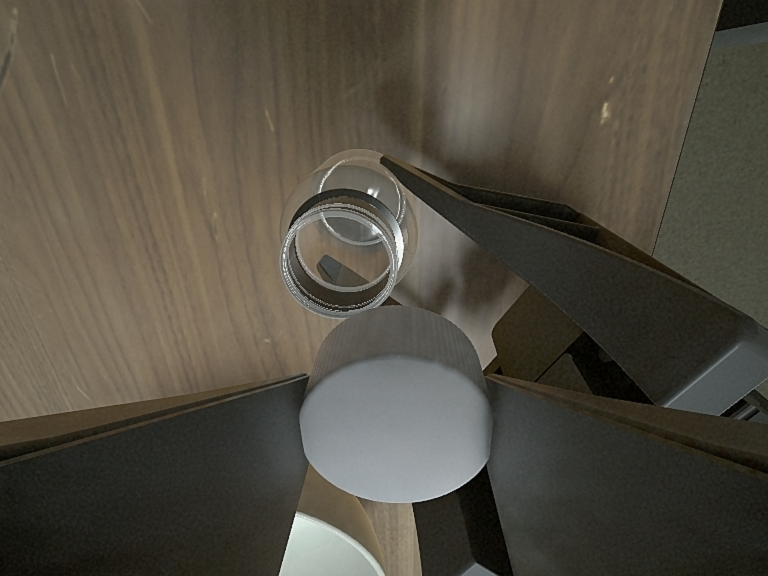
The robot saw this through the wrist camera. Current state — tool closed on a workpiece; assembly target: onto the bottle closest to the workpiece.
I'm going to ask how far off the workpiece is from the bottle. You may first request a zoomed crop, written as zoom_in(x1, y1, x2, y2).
zoom_in(140, 100, 550, 510)
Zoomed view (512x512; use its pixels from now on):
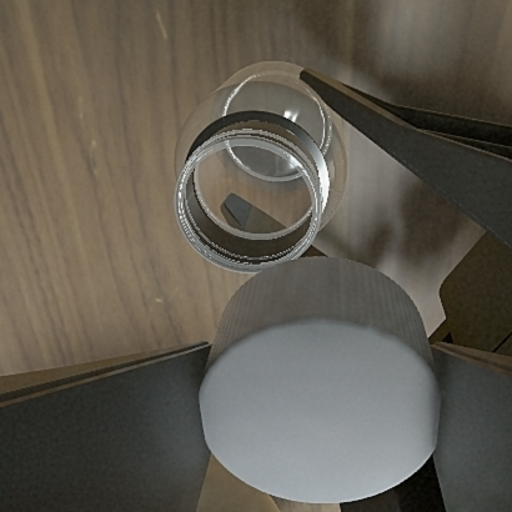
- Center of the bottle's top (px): [247, 210]
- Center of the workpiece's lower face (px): [325, 347]
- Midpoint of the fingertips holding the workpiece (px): [313, 363]
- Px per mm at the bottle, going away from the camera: 4.2
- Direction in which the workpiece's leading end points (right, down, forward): [0.03, -0.44, 0.90]
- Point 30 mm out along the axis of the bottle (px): [223, 280]
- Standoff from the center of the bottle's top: 29.1 mm
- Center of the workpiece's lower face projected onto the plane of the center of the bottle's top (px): [324, 268]
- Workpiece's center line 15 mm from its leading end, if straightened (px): [325, 409]
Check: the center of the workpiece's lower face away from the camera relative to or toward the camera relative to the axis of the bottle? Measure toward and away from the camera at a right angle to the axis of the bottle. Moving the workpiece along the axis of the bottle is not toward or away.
Away
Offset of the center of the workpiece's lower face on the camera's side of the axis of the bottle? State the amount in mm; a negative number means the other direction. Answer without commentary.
-11.7
